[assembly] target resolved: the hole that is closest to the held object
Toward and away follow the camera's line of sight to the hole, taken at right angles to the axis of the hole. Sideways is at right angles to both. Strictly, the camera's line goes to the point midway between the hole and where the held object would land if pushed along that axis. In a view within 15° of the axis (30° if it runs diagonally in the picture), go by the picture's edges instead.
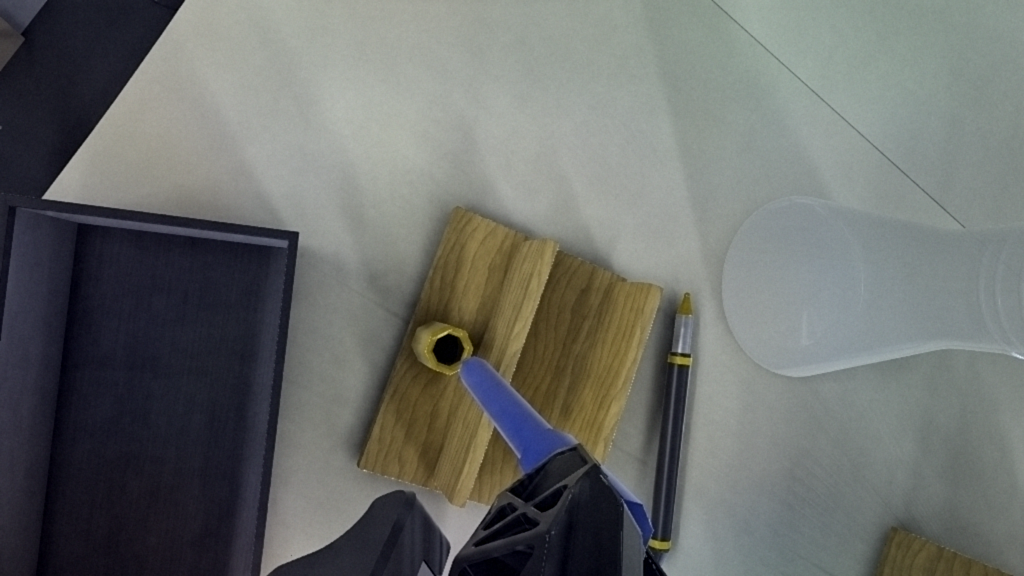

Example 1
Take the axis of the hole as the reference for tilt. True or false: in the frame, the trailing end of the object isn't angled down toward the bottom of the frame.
False
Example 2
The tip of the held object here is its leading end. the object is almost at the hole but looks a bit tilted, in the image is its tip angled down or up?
its tip is angled up.
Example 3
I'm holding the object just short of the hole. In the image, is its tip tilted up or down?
Up
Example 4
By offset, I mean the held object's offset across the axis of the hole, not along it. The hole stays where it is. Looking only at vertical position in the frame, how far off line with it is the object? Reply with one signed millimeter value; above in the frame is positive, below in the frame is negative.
-1.4 mm
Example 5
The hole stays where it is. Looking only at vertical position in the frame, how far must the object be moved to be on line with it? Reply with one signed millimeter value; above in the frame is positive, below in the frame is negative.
+1.4 mm
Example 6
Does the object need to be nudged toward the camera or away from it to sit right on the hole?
Toward it
